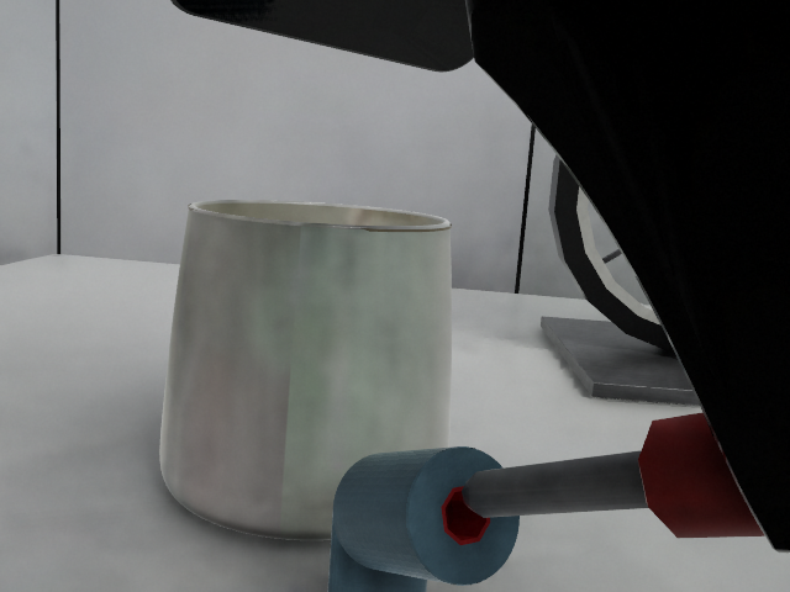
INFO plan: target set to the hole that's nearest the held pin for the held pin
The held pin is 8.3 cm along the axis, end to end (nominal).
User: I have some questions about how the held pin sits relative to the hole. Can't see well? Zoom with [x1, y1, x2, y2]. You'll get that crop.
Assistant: [380, 352, 620, 592]
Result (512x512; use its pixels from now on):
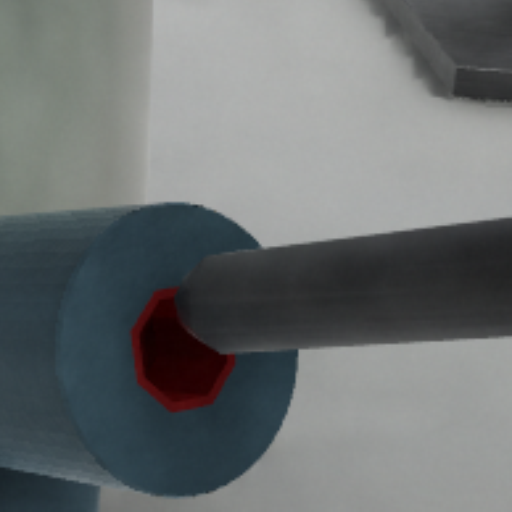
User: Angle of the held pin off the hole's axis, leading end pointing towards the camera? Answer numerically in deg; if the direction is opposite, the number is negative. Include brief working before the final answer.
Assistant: If it were straight, the held pin would be seen about 34° from end-on
It's seen about 41° from end-on
Its back end leans 41 - 34 = 7° away from the camera, so its leading end points towards the camera
=> 7
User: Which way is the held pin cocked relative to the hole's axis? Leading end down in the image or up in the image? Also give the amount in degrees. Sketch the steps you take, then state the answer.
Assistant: Leading end at [196, 305]
30 mm back along its center line: [468, 279]
If it were straight, that would be at [432, 308]
The difference has a component of 30.5 px up in the image
At about 14.33 px/mm, that's 30.5 / 14.33 = 2.1 mm
Its back end leans asin(2.1 / 30) = 4° that way, so its leading end points down in the image
=> 4 degrees down
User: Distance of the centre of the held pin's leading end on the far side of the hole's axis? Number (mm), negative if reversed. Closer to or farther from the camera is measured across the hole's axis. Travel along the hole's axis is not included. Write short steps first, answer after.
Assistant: Leading end at [196, 305], hole at [183, 347]
Gap along the axis ≈ 4.1 mm
Pushed straight in, it lands at [170, 304]
Its miss has a component of 14.2 px towards the camera
Scale that way ≈ 9.59 px/mm
Offset = 14.2 / 9.59 = 1.5 mm
=> -1.5
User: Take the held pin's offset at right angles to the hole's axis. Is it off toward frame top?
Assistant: Yes
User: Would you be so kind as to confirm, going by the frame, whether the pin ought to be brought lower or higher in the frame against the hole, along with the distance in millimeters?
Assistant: Lower, 3.6 mm
